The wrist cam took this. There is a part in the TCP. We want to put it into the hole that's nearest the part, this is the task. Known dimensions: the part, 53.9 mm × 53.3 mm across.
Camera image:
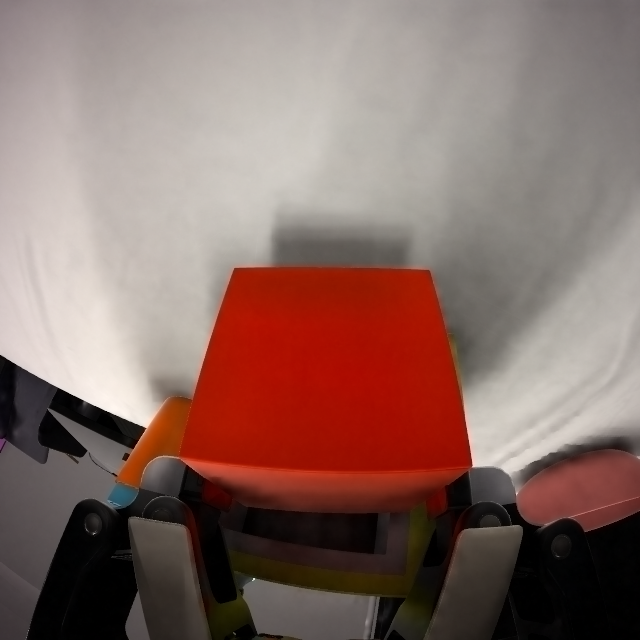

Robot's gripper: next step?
Tilt the part's back end 4° away from the camera, pivoting on its leading end. Twist it 6° clockwise, as seen from its back end. Move the part 0.62 cm left and 1.02 cm towards the camera. Then slide it straight in.
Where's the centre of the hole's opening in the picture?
[313, 469]
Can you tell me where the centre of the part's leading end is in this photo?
[329, 438]
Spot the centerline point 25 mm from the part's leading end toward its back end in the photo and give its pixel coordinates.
[329, 407]
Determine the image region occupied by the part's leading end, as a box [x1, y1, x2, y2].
[244, 372, 410, 511]
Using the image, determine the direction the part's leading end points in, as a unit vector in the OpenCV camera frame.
[0.03, 0.66, 0.75]
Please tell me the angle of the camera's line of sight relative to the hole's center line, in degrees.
19
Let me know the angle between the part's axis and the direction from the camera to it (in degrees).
21
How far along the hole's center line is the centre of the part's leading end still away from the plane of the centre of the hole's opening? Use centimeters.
0.33 cm
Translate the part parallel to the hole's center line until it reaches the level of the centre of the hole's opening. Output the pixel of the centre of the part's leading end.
[329, 442]
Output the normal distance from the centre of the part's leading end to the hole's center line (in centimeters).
1.20
